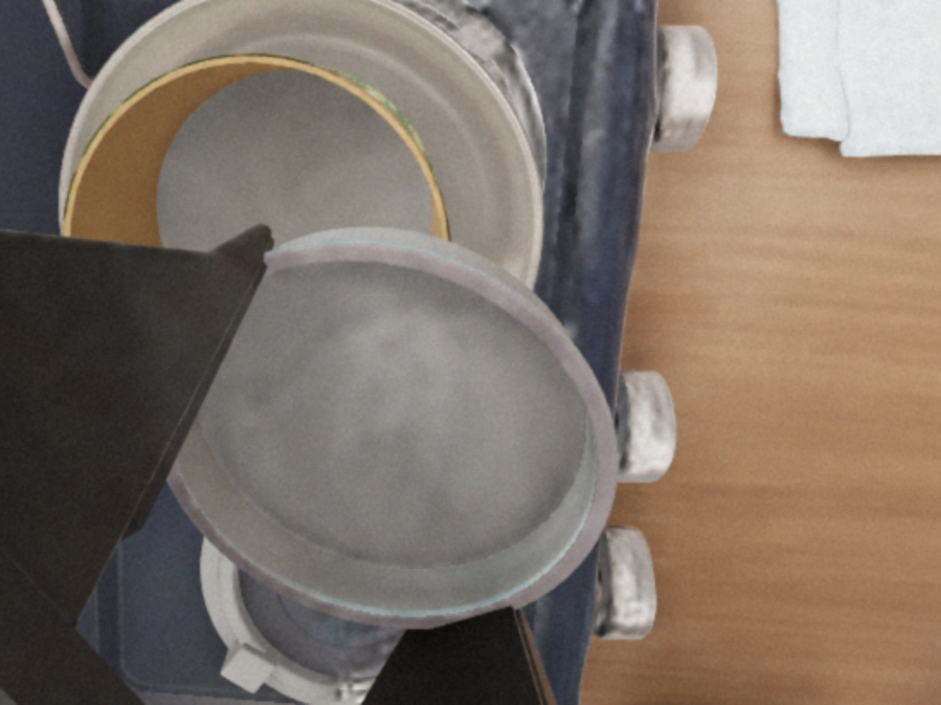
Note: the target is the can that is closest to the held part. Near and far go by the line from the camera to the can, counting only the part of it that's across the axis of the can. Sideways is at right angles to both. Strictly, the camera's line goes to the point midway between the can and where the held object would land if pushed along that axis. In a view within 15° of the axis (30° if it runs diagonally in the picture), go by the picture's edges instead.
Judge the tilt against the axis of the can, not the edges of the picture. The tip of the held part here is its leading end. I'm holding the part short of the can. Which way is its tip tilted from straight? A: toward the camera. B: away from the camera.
A

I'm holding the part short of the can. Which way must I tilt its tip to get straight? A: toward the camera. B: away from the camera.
B

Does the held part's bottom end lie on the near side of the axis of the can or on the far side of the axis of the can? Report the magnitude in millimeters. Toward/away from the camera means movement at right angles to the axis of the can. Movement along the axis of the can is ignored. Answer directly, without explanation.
far side, 10.5 mm

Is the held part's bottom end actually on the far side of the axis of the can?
yes

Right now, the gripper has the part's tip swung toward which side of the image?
Right

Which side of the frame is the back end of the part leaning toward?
Left

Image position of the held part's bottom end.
(384,410)

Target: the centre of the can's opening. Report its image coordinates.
(253,256)

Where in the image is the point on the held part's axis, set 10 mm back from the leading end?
(370,454)

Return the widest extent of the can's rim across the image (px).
378 px

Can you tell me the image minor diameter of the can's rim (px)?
361 px

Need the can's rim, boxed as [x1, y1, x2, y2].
[71, 62, 443, 433]

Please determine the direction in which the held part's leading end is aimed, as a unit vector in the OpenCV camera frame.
[0.21, -0.43, 0.88]

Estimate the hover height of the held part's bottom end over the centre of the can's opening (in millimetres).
15.0 mm

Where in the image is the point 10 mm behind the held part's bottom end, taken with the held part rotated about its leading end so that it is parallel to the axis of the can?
(381,438)

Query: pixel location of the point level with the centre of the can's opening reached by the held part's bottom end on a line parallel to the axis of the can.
(386,376)
